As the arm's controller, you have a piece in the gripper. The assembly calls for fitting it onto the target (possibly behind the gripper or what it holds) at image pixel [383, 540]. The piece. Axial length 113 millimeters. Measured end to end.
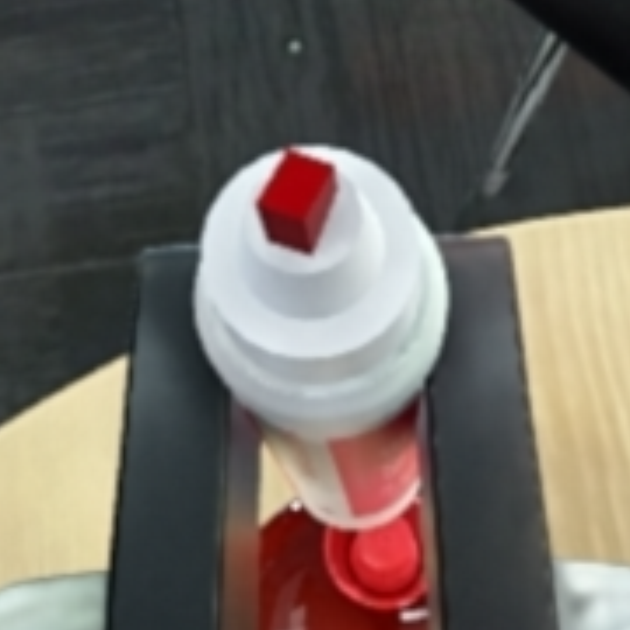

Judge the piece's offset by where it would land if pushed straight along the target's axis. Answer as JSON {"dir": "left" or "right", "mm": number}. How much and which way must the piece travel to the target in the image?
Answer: {"dir": "right", "mm": 3.5}
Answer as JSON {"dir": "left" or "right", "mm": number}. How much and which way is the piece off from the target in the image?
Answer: {"dir": "left", "mm": 3.5}
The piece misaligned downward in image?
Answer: No
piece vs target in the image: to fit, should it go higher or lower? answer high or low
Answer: low
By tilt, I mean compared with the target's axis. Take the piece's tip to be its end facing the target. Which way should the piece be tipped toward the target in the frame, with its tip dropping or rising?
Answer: dropping
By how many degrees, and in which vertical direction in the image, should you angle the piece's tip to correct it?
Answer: 6° down
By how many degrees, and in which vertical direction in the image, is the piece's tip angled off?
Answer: 6° up
